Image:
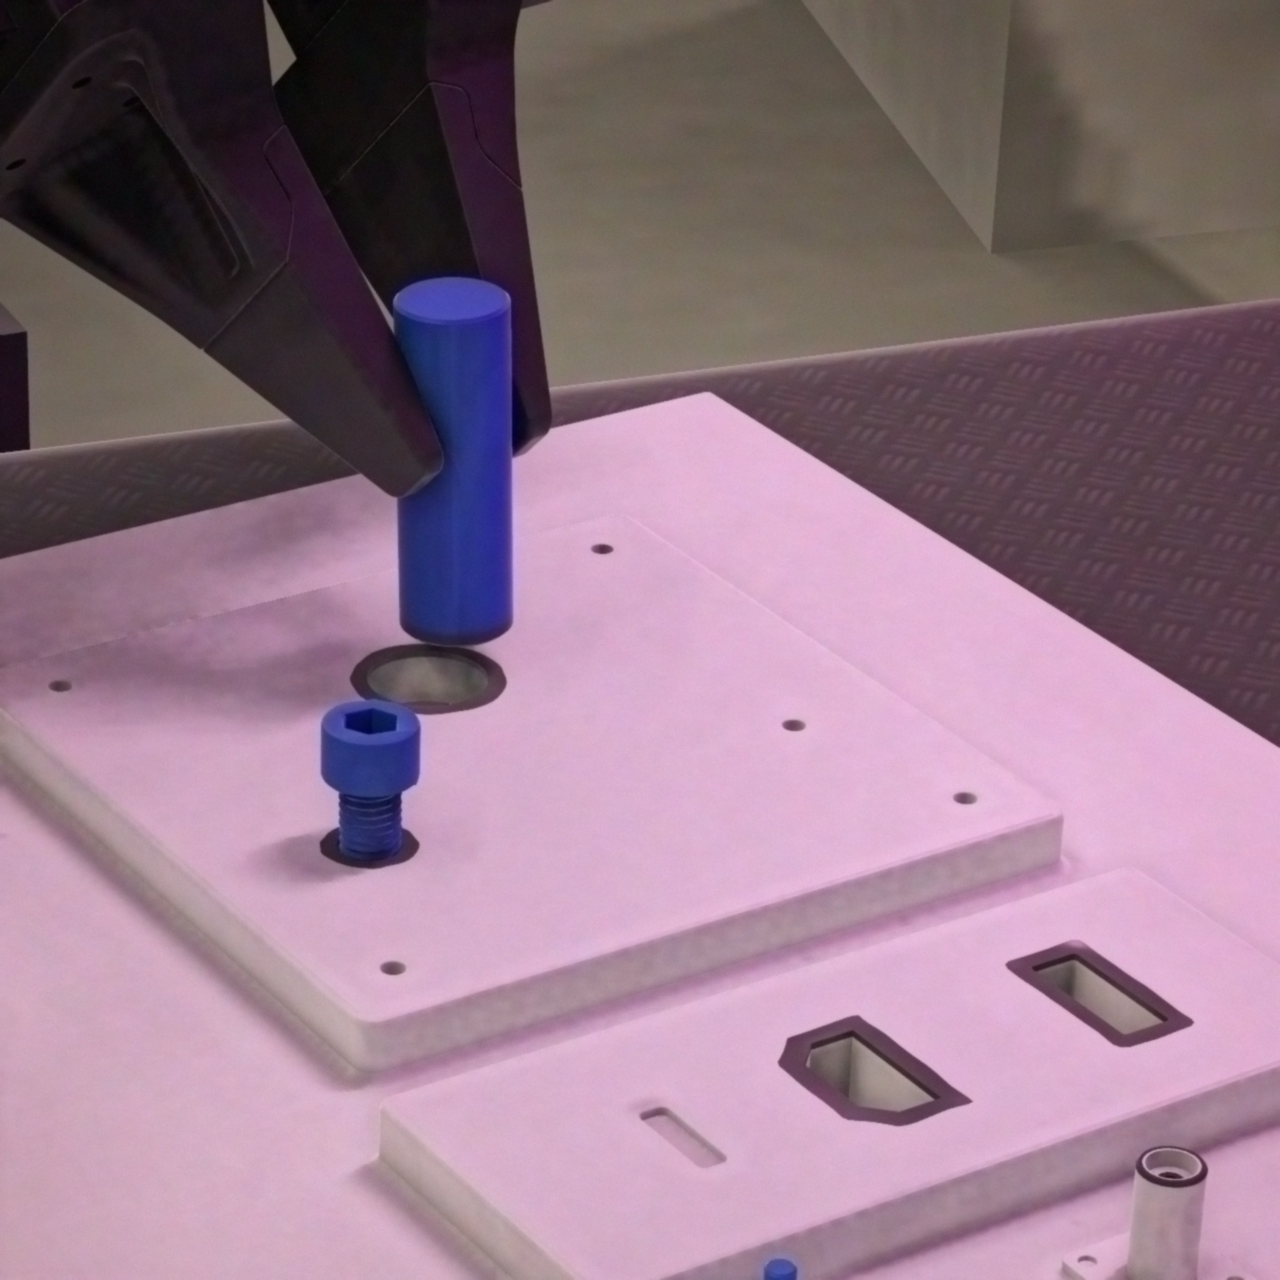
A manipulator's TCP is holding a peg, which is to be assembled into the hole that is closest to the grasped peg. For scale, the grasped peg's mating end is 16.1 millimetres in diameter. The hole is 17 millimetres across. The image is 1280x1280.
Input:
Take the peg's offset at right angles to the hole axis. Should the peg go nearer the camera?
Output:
Yes
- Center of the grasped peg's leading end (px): [456, 623]
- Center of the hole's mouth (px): [427, 678]
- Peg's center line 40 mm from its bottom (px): [453, 363]
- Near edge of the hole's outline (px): [426, 706]
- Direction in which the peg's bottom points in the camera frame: [-0.01, 0.89, 0.45]
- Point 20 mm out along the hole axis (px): [429, 550]
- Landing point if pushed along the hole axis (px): [455, 662]
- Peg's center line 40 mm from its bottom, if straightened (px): [461, 363]
